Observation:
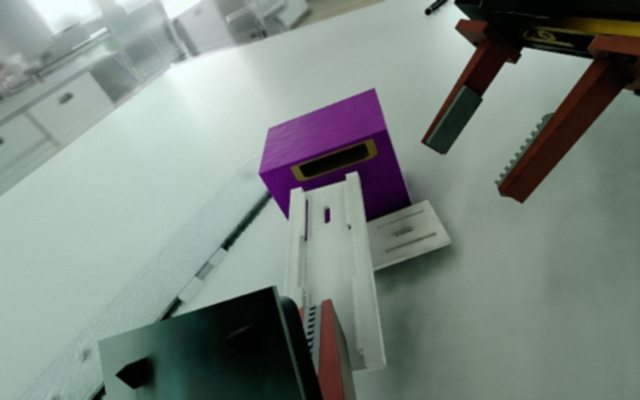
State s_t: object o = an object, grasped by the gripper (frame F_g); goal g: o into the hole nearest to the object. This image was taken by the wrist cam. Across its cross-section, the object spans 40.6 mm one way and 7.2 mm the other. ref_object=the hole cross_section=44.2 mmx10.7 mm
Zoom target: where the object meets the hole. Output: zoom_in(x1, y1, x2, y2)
zoom_in(220, 60, 440, 280)
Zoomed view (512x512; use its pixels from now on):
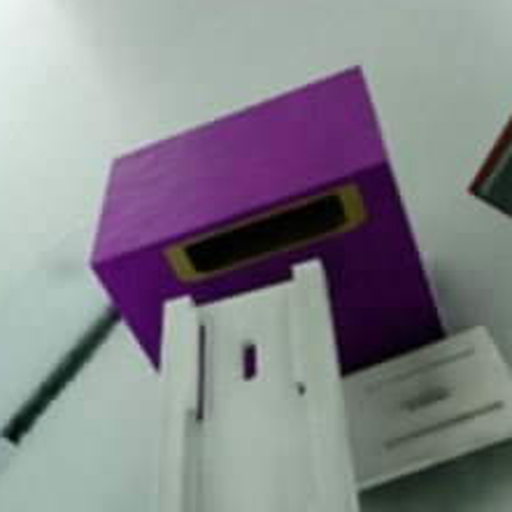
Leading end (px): [244, 289]
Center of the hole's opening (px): [265, 236]
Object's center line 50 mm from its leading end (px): [249, 446]
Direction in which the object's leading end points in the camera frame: [-0.01, -0.68, 0.73]
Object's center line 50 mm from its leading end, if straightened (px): [247, 436]
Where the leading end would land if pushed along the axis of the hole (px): [243, 240]

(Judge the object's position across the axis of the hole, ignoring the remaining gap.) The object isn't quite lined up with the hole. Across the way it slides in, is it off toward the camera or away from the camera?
away

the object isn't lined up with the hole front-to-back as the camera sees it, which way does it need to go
forward, toward the camera

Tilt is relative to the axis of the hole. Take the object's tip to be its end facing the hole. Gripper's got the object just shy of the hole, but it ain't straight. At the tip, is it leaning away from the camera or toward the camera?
Toward

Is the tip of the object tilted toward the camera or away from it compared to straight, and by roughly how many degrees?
Toward the camera, 4°

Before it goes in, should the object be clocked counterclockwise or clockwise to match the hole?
counterclockwise

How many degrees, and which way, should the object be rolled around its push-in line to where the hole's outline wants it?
3° counterclockwise.

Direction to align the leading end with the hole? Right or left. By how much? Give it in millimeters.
Right, 5.9 mm
